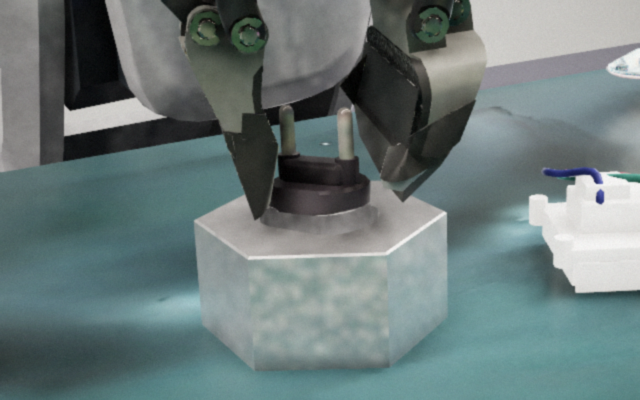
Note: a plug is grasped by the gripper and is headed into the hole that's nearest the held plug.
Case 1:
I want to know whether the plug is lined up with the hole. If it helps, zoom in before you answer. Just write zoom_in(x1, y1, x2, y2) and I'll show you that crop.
zoom_in(190, 80, 400, 290)
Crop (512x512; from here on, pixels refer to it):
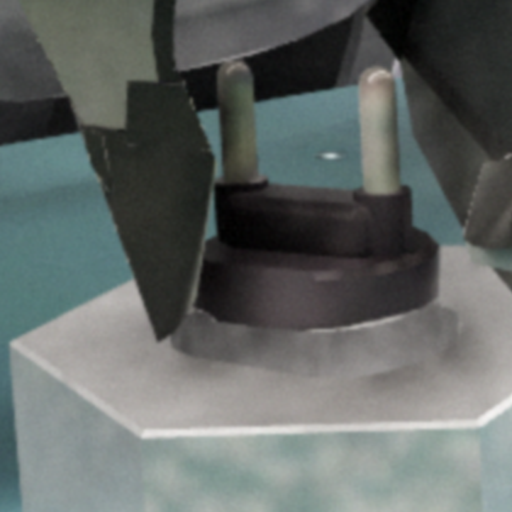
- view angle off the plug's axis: 76°
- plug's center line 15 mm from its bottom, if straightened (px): (311, 178)
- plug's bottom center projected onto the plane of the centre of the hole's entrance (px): (317, 329)
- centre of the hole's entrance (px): (316, 329)
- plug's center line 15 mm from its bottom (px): (309, 175)
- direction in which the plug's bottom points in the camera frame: [0.05, 0.97, 0.24]
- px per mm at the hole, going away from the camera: 2.8
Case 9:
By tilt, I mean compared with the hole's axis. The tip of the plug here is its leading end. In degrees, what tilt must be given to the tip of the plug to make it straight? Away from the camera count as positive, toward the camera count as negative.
+4°
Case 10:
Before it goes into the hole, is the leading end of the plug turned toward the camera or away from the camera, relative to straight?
toward
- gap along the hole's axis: 3.3 mm
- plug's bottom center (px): (316, 302)
